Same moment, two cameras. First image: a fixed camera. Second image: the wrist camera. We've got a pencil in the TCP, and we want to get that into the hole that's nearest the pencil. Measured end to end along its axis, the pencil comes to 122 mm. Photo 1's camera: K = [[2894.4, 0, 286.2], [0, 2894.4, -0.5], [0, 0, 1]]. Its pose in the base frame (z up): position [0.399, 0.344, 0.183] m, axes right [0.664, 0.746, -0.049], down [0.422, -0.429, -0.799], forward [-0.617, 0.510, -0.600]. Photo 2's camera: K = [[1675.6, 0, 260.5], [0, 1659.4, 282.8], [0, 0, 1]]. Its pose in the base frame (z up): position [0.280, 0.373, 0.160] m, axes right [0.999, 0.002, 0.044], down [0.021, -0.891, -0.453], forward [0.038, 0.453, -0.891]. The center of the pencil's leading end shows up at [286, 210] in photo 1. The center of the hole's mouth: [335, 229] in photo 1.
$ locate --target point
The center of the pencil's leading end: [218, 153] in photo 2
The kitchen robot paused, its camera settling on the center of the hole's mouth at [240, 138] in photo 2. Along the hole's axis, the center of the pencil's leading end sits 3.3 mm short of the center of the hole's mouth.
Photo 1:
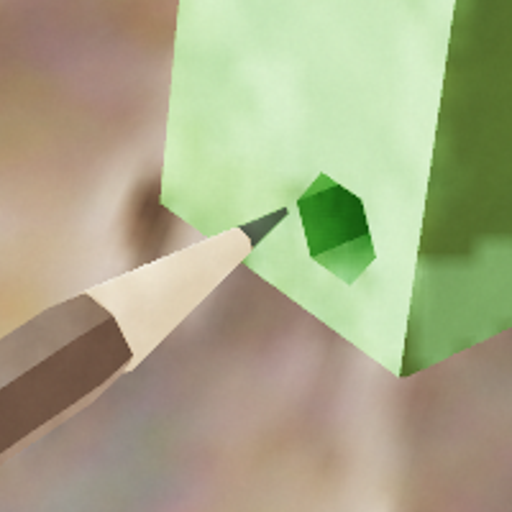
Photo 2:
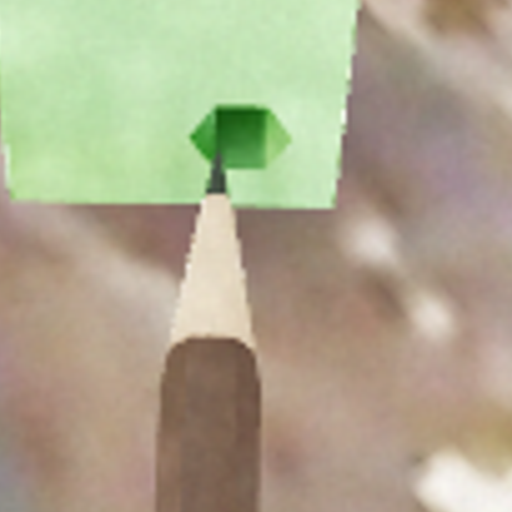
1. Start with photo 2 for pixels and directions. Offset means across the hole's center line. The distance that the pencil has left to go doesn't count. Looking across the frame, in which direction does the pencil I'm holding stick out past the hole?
To the left.

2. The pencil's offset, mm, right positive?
-1.7 mm

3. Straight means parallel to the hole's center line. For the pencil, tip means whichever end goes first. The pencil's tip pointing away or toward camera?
toward

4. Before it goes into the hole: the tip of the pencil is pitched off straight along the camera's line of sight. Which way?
Toward the lens

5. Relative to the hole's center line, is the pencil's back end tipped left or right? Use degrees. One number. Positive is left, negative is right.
+1

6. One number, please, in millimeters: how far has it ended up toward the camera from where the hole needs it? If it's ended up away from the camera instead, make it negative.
+1.8 mm

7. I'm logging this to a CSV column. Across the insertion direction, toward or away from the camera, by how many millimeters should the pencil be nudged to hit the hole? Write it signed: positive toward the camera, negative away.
-1.8
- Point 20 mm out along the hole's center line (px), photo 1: [111, 324]
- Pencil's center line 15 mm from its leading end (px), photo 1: [116, 324]
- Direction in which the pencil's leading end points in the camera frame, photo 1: [0.75, -0.47, 0.46]
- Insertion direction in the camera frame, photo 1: [0.74, -0.26, 0.62]
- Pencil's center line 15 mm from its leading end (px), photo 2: [212, 336]
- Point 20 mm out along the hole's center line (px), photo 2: [240, 344]
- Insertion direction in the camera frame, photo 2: [-0.01, -0.78, 0.62]
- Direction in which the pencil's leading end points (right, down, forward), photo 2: [0.02, -0.92, 0.40]
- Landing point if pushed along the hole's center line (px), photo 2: [218, 122]
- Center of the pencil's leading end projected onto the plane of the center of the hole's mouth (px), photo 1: [321, 195]

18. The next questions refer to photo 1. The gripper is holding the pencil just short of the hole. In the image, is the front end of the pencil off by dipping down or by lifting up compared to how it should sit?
up

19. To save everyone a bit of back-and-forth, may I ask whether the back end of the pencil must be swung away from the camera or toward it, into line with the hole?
Toward

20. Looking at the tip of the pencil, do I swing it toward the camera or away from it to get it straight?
Away
